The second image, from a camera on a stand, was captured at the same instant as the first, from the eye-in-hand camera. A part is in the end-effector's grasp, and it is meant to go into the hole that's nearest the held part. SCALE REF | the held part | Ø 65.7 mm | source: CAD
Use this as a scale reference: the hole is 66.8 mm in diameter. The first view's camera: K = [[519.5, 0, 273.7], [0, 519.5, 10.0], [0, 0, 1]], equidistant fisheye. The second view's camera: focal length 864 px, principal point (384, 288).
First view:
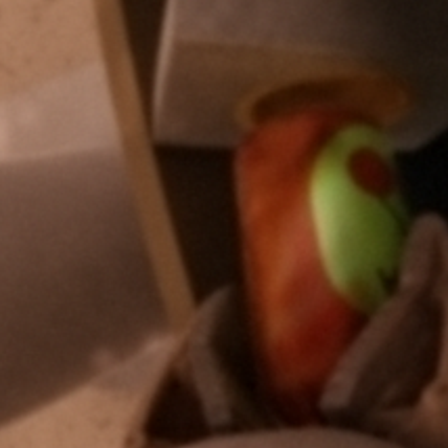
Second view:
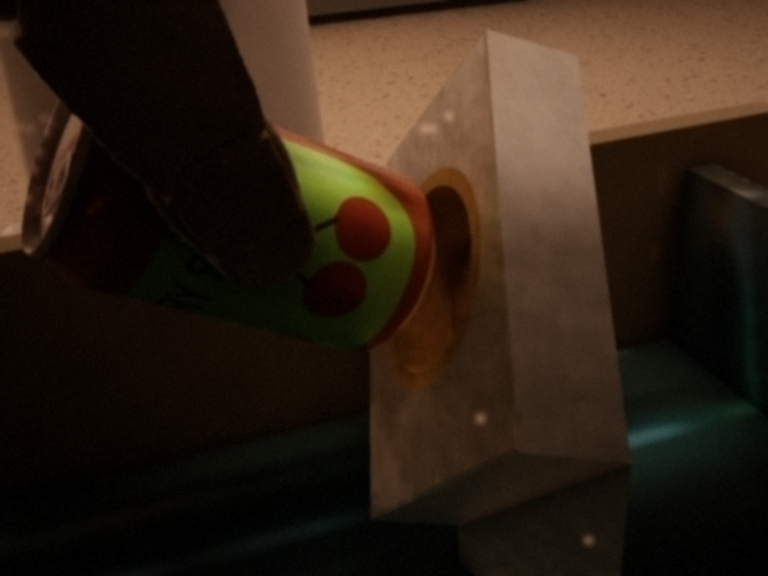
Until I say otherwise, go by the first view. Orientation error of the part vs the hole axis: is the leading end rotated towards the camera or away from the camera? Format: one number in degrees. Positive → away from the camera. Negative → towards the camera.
13
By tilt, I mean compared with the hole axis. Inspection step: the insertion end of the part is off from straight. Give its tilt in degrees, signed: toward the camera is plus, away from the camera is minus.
-13°
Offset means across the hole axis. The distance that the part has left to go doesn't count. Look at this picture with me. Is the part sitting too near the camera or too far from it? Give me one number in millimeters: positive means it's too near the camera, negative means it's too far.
-6.3 mm
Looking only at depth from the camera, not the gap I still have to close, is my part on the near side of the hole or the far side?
It's on the far side.
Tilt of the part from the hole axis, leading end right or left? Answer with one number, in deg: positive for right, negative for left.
-5
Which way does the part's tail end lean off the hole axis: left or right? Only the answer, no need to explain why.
right
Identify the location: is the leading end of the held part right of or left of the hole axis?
left
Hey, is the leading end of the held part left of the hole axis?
yes
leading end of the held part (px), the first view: (308, 136)
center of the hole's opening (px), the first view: (328, 110)
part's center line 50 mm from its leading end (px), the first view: (329, 243)
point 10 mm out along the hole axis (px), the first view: (330, 132)
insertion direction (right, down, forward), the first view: [-0.05, -0.84, 0.54]
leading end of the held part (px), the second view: (393, 269)
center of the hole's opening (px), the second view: (426, 278)
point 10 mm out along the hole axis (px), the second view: (400, 274)
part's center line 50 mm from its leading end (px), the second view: (273, 232)
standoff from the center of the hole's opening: 8.5 mm
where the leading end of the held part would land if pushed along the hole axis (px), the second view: (415, 273)
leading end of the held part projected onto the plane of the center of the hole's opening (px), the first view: (307, 118)
